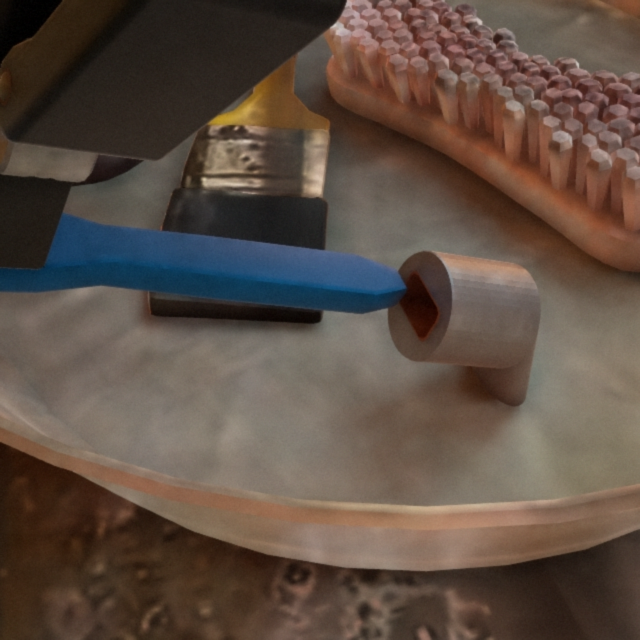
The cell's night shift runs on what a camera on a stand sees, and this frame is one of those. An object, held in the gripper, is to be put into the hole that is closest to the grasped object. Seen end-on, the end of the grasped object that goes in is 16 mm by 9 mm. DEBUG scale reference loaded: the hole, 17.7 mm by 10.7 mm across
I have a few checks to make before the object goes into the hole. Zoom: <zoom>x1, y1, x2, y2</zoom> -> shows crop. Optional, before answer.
<zoom>190, 70, 530, 410</zoom>
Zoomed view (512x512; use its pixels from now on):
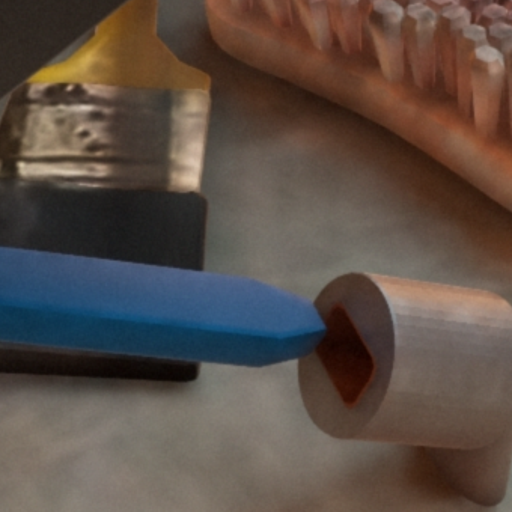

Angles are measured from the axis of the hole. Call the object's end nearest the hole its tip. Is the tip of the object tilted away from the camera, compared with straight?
Yes

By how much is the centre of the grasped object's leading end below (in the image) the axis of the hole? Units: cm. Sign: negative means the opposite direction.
-0.40

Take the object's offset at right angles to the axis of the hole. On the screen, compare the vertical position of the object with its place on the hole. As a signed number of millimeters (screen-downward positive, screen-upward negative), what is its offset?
-4.0 mm

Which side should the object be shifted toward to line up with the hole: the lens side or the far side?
the lens side

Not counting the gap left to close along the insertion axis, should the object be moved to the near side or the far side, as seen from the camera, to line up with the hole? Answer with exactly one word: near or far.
near

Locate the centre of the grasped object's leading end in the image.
(309, 328)

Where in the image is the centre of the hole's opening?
(344, 355)

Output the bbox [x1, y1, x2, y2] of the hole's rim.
[312, 300, 377, 410]

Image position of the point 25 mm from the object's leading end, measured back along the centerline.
(201, 316)

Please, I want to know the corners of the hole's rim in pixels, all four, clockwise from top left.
(338, 300), (377, 366), (349, 410), (312, 344)

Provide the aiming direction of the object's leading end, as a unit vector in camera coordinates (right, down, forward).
[0.79, 0.07, 0.60]

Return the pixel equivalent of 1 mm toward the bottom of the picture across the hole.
5.6

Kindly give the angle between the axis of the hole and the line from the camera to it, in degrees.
55

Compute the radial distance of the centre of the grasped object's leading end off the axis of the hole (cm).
0.98
